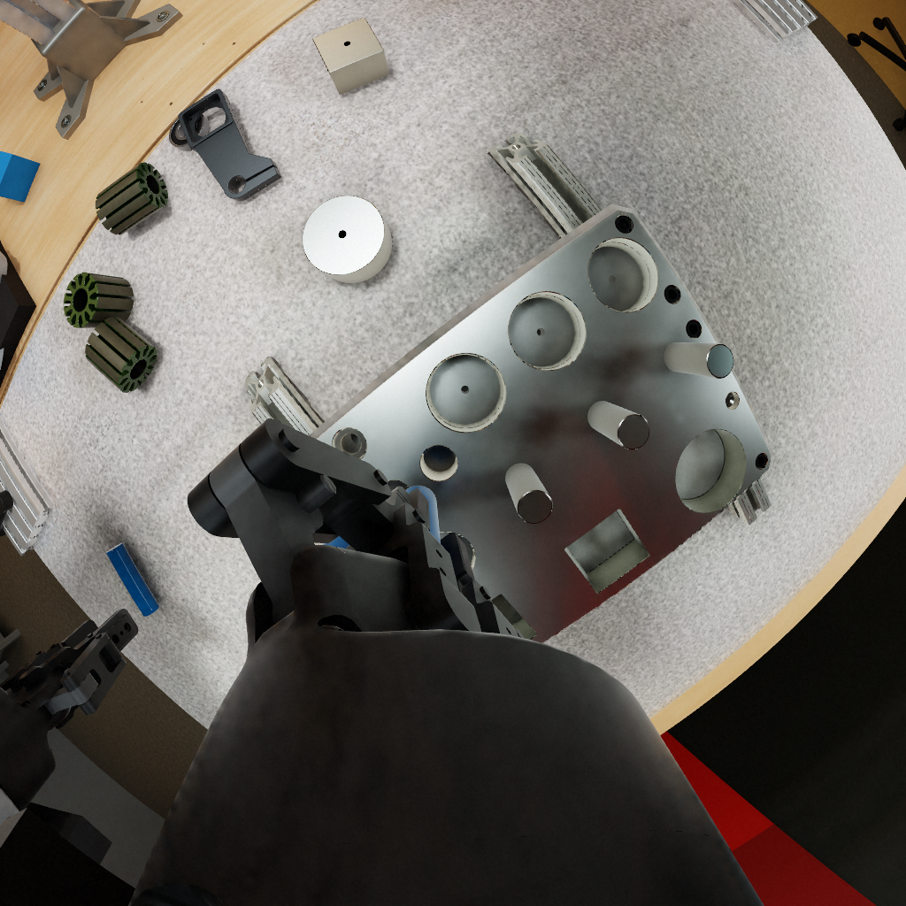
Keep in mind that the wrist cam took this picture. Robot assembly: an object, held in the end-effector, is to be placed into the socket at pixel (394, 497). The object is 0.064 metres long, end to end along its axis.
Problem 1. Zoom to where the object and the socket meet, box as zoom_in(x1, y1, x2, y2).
zoom_in(350, 430, 490, 570)
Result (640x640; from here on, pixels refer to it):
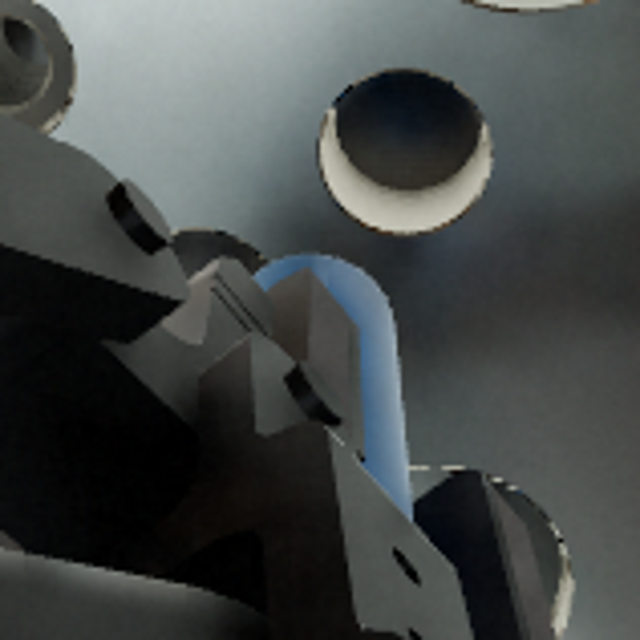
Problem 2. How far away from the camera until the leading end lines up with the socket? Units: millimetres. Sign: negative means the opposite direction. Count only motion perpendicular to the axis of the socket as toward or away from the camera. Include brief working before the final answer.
Leading end at (311,331), socket at (199,308)
Gap along the axis ≈ 10.2 mm
Pushed straight in, it lands at (317,301)
Its miss has a component of 42.4 px towards the camera
Scale that way ≈ 8.32 px/mm
Offset = 42.4 / 8.32 = 5.1 mm
Final answer: 5.1
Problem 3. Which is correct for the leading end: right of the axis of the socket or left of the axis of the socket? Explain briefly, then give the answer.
Leading end at (311,331), socket at (199,308)
Gap along the axis ≈ 10.2 mm
Pushed straight in, it lands at (317,301)
Its miss has a component of 110.4 px right
Scale that way ≈ 8.84 px/mm
Offset = 110.4 / 8.84 = 12.5 mm
Final answer: right
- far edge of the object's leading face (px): (287,406)
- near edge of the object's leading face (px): (335,254)
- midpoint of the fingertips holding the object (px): (324,488)
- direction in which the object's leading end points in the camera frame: [-0.06, -0.22, 0.97]
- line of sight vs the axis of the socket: 20 deg
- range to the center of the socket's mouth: 23.8 cm
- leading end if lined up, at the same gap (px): (188,338)
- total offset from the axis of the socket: 13.5 mm
